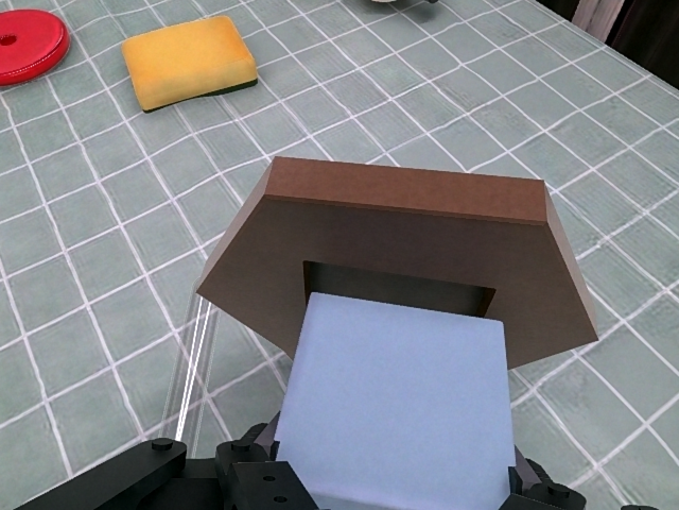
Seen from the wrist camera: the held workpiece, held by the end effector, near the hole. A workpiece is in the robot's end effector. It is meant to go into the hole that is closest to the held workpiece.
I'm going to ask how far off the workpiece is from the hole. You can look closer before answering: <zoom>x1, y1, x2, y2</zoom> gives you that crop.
<zoom>210, 120, 600, 510</zoom>
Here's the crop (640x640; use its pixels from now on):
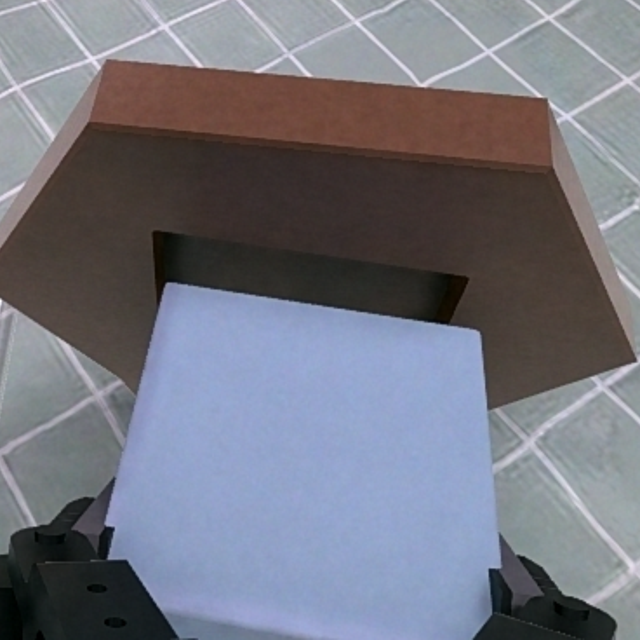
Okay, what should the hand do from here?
Swing the workpiece's tail end 13.9 degrees farther from the camera, pivoting on its leading end. Move the workpiece 4.2 mm left and 4.4 mm closer to the camera. Then push it straight in.
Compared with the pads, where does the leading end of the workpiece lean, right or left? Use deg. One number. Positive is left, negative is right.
-0.8
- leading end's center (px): (303, 395)
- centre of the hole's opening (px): (293, 323)
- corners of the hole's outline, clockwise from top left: (135, 229), (475, 266), (415, 396), (162, 364)
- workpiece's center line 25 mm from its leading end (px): (294, 490)
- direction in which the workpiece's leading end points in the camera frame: [0.16, -0.68, 0.72]
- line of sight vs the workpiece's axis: 54.7 degrees
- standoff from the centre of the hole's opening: 16.7 mm
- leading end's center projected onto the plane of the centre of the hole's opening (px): (309, 332)
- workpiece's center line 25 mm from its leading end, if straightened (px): (293, 501)
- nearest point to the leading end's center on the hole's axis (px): (286, 386)
